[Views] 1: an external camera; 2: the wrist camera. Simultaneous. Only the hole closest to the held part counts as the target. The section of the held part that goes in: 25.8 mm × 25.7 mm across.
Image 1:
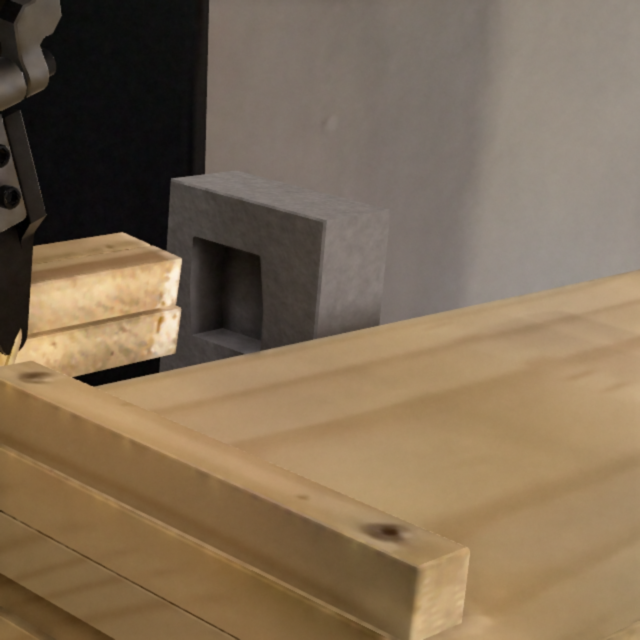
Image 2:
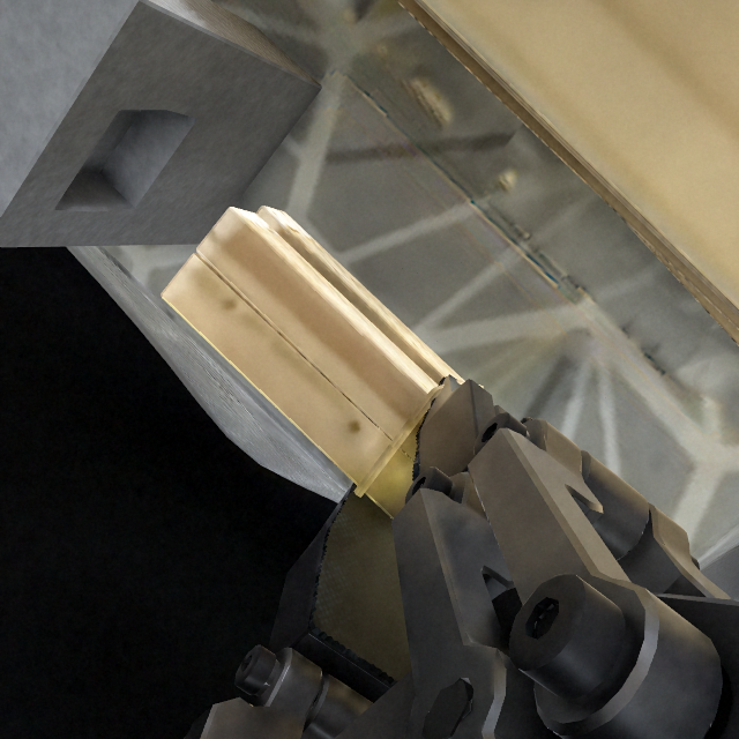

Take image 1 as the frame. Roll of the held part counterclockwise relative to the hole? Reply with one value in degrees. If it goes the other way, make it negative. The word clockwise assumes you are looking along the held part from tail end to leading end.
-5
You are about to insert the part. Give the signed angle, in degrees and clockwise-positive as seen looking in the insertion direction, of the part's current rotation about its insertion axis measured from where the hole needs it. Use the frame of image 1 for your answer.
+5°
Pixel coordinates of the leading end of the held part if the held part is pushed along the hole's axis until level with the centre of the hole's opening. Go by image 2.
(118, 148)
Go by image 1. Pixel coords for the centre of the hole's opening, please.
(226, 296)
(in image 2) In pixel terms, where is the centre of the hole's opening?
(129, 162)
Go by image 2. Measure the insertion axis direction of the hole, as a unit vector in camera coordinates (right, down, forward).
[-0.72, -0.69, 0.11]
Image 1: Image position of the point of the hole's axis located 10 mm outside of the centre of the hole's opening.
(200, 301)
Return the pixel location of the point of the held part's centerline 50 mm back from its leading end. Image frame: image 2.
(395, 412)
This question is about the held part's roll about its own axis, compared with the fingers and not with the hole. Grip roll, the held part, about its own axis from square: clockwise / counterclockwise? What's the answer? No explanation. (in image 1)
Clockwise
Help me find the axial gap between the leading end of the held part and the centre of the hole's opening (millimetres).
32.5 mm
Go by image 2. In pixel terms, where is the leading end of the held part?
(223, 249)
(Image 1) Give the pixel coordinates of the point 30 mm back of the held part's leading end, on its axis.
(63, 308)
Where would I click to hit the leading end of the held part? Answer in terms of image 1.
(150, 291)
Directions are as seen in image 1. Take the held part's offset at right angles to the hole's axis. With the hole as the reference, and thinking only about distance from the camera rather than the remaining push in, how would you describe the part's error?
Closer to the camera than the target
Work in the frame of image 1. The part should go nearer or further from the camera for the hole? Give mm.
Further, 5.1 mm.
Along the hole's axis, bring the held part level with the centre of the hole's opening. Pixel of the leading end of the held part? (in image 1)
(234, 275)
